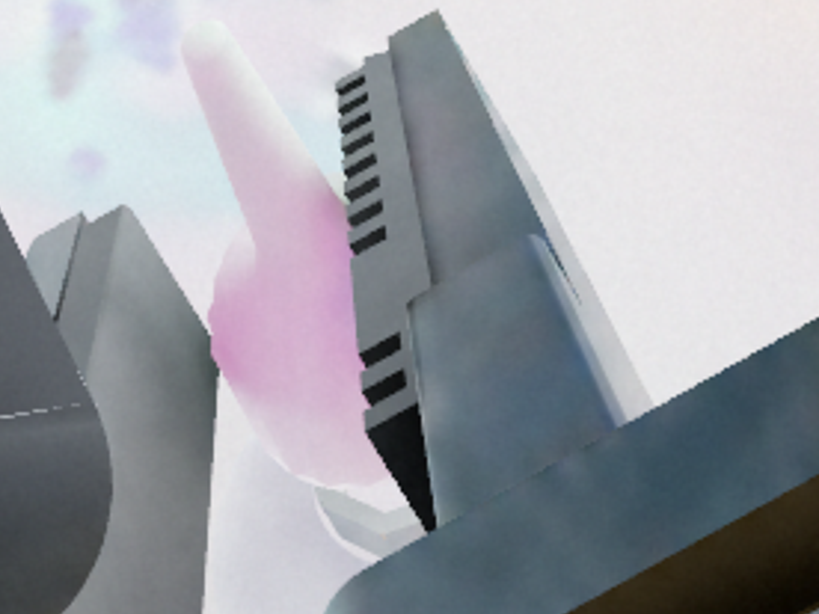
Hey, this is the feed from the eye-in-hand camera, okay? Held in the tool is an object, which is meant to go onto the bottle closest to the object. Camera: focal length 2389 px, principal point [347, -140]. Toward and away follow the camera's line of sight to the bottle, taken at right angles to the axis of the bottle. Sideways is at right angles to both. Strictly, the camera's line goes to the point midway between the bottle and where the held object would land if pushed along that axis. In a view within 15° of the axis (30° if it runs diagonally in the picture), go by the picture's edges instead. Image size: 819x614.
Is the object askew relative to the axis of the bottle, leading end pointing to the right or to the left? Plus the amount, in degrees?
1 degree right
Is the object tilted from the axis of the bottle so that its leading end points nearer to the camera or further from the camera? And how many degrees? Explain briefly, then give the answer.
Leading end at [373, 373]
30 mm back along its center line: [221, 93]
If it were straight, that would be at [253, 139]
The difference has a component of 57.8 px further from the camera
At about 15.7 px/mm, that's 57.8 / 15.7 = 3.7 mm
Its tail end leans asin(3.7 / 30) = 7° that way, so its leading end points nearer to the camera
Final answer: 7 degrees nearer
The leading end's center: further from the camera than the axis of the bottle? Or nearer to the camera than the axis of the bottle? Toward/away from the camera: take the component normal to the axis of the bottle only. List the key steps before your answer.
Leading end at [373, 373], bottle at [392, 441]
Gap along the axis ≈ 13.2 mm
Pushed straight on, it lands at [414, 454]
Its miss has a component of 22.2 px nearer to the camera
Scale that way ≈ 13.87 px/mm
Offset = 22.2 / 13.87 = 1.6 mm
Final answer: Nearer
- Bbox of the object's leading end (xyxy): [248, 259, 502, 495]
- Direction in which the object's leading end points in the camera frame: [0.28, 0.65, 0.70]
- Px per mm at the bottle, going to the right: 15.0
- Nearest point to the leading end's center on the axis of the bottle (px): [349, 360]
